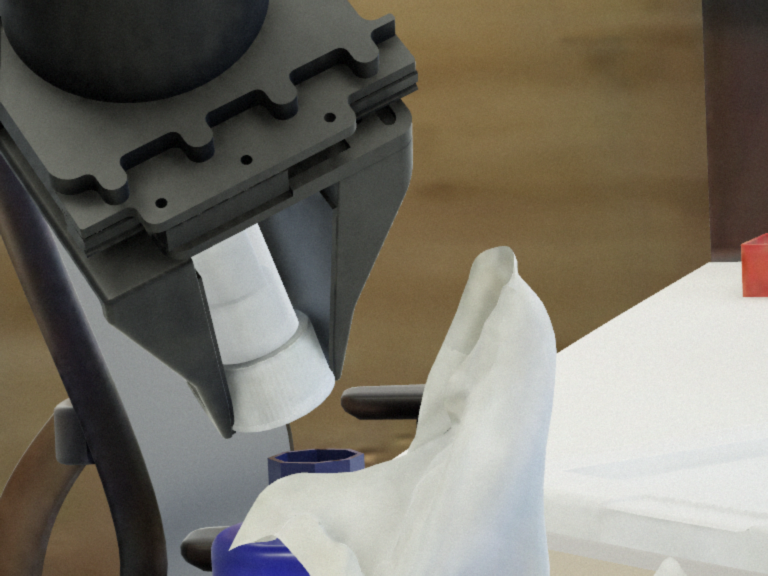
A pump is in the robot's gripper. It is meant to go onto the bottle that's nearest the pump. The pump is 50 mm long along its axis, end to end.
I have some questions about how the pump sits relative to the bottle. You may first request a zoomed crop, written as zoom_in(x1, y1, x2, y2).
zoom_in(130, 206, 500, 576)
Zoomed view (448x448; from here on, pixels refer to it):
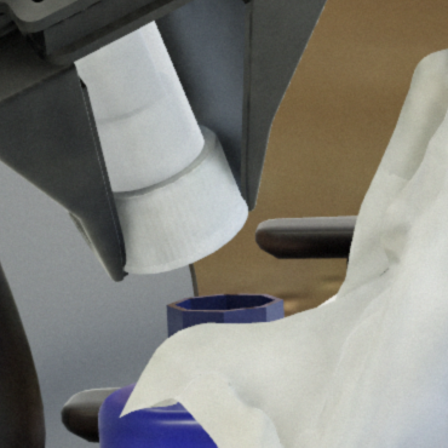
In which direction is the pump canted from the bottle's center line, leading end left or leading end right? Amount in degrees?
18° right
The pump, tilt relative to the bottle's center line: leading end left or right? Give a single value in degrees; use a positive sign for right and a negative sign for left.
18
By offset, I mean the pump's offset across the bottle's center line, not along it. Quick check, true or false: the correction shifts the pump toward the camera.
True
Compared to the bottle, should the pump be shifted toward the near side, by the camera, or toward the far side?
Toward the near side, 6 mm.
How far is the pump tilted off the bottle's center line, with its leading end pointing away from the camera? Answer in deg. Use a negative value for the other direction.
19
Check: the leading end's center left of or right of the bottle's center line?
left
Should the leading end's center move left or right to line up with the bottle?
right
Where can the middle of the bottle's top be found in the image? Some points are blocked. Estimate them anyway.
(224, 302)
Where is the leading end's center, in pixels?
(180, 234)
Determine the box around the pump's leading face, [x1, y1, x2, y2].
[112, 194, 248, 274]
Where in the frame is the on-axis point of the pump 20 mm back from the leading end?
(143, 146)
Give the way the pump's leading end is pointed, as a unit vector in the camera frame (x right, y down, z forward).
[0.33, 0.85, 0.41]
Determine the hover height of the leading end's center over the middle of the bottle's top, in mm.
13
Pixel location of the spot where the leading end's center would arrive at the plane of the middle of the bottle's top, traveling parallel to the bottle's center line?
(183, 299)
